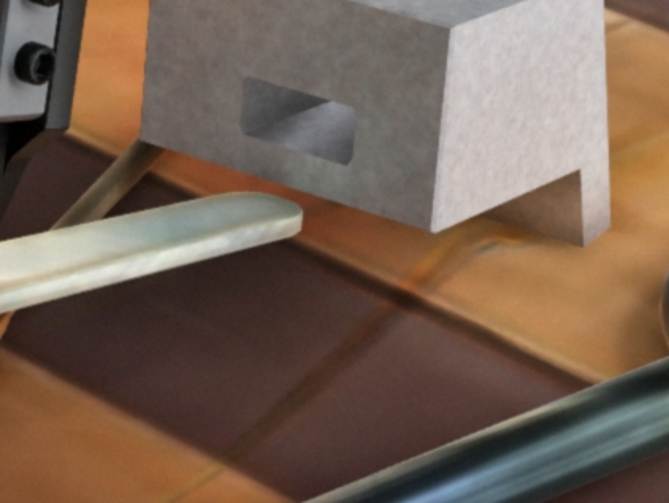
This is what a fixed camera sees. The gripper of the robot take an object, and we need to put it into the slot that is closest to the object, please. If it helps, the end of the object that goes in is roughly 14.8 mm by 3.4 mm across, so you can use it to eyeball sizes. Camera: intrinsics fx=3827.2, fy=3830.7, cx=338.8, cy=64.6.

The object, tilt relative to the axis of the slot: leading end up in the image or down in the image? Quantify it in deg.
Down, 6°
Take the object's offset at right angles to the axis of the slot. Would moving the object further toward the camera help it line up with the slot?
Yes
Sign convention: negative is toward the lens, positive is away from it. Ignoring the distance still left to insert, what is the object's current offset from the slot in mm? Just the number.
7.8
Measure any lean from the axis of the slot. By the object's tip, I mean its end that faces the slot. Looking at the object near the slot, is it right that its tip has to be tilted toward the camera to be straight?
No
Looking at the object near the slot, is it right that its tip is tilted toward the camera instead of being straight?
Yes
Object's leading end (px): (284, 208)
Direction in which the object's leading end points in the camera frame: [0.62, -0.13, 0.77]
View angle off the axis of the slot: 38°
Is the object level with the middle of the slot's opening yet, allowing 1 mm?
Yes
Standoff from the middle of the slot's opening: 0.7 mm
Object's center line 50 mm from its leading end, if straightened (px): (78, 292)
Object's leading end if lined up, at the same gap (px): (294, 121)
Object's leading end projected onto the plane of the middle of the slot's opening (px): (287, 207)
